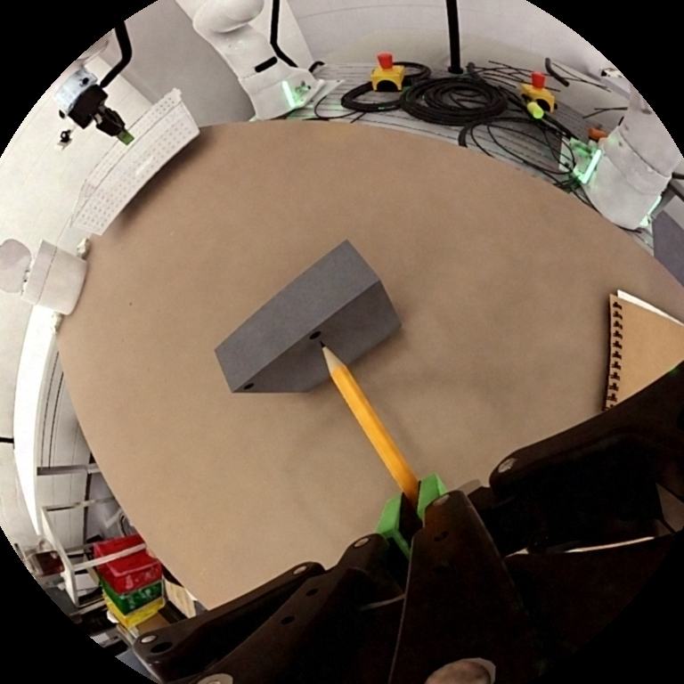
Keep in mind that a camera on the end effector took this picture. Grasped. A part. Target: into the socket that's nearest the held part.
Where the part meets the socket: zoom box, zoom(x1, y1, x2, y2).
zoom(270, 290, 370, 390)
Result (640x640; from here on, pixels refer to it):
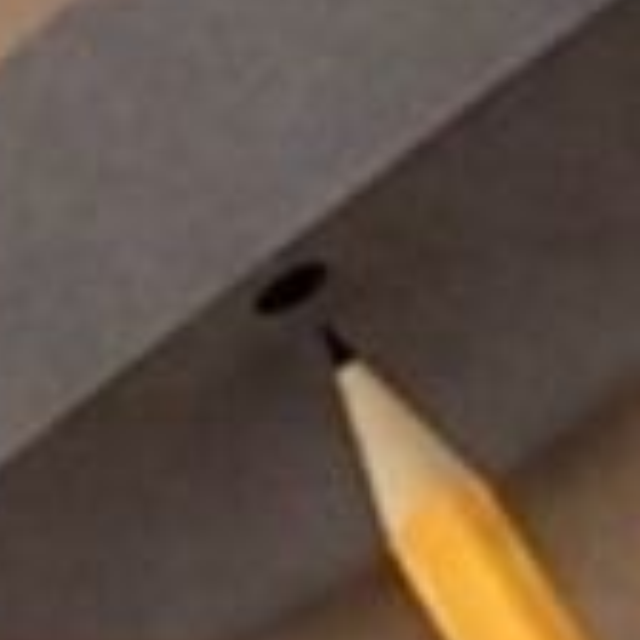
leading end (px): x=321, y=322
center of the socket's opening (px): x=292, y=288
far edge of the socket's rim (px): x=300, y=302
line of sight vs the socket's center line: 67°
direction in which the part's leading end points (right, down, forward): [-0.51, -0.80, 0.32]
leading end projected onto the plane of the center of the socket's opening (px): x=308, y=300
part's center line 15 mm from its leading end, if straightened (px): x=431, y=501
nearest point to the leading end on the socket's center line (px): x=306, y=311
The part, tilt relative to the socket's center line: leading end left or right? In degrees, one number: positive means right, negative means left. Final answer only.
0
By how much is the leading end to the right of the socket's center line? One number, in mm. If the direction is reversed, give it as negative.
+1
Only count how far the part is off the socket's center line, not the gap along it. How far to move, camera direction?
3 mm toward the camera.
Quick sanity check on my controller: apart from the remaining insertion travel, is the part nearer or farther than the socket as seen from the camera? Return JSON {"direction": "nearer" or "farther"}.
{"direction": "farther"}
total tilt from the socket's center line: 0°
